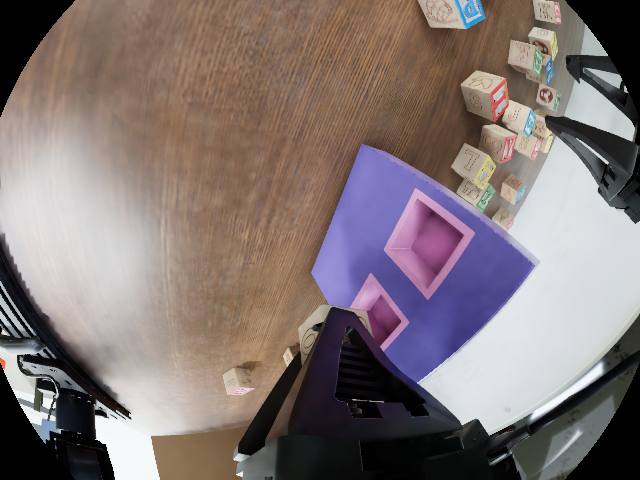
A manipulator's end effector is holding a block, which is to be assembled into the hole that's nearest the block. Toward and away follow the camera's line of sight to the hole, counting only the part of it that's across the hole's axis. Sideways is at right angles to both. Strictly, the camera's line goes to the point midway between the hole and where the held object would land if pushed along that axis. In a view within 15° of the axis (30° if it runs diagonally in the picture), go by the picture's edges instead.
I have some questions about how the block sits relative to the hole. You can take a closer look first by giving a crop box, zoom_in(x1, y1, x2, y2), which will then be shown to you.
zoom_in(260, 230, 450, 420)
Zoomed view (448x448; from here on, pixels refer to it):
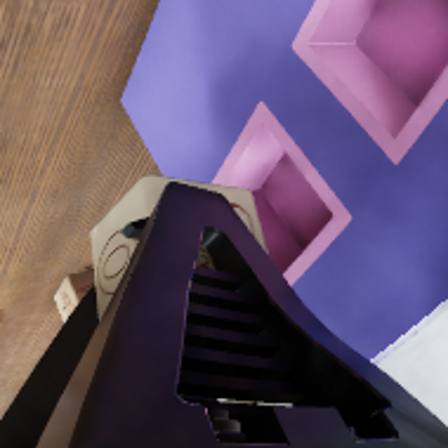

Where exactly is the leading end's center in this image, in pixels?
[231, 271]

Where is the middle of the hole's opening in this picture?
[267, 206]

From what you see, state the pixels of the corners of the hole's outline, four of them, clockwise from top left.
[262, 121], [334, 215], [270, 287], [214, 198]

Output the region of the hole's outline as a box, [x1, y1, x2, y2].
[214, 121, 334, 287]

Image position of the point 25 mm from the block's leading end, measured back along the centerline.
[140, 266]

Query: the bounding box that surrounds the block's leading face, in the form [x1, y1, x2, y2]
[188, 189, 285, 346]

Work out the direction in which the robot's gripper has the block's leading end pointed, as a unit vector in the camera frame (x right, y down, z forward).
[0.88, 0.27, 0.40]

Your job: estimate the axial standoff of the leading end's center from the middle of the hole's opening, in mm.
15.2 mm

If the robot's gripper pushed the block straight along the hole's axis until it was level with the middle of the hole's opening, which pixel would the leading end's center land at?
[276, 256]

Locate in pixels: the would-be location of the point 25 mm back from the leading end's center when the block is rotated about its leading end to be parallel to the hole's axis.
[142, 296]

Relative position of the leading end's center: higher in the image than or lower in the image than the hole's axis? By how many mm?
Lower, 13.2 mm

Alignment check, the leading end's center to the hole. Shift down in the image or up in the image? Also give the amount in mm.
Up, 13.2 mm

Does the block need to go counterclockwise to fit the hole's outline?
Yes

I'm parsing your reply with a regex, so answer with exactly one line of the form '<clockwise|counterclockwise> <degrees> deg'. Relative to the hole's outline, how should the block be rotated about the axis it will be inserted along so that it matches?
counterclockwise 9 deg

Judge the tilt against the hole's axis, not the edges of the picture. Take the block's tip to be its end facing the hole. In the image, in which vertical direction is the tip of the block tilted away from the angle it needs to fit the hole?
Down

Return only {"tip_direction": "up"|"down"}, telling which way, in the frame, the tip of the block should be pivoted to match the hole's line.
{"tip_direction": "up"}

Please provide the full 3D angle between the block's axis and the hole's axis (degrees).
16°
